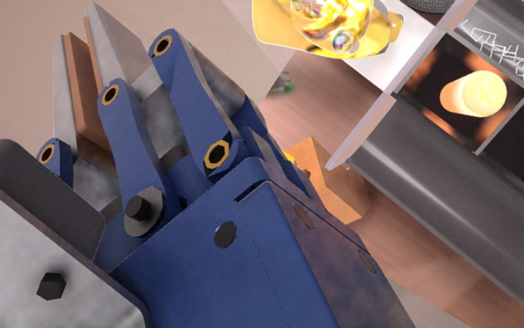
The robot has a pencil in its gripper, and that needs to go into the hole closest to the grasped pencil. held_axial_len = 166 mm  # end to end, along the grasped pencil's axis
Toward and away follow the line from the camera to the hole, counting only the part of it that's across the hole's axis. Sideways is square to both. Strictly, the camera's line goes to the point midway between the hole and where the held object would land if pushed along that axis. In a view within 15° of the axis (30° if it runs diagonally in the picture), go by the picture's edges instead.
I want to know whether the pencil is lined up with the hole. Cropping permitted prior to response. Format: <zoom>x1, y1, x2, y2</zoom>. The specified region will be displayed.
<zoom>230, 110, 330, 210</zoom>
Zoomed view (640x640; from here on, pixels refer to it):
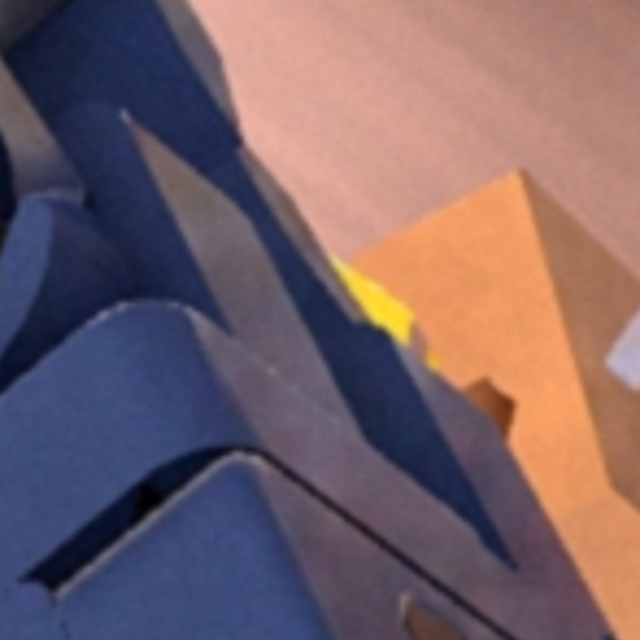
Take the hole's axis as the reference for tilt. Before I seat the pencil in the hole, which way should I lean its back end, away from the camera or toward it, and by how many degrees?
Away from the camera, by 9 degrees.
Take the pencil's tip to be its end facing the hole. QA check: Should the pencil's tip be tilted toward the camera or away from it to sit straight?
The tip should be tilted 9° toward the camera.
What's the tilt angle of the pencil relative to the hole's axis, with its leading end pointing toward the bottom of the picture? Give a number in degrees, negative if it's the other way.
-4
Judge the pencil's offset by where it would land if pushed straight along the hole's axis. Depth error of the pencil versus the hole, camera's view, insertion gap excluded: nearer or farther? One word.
farther
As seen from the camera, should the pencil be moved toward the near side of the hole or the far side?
near
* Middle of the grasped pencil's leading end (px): (432, 364)
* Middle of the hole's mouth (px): (473, 423)
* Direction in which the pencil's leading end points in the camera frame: [0.48, 0.26, 0.84]
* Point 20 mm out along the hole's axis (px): (368, 336)
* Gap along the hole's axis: 3.1 mm
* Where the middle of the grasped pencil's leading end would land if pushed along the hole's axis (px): (448, 377)
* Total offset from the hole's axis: 6.1 mm
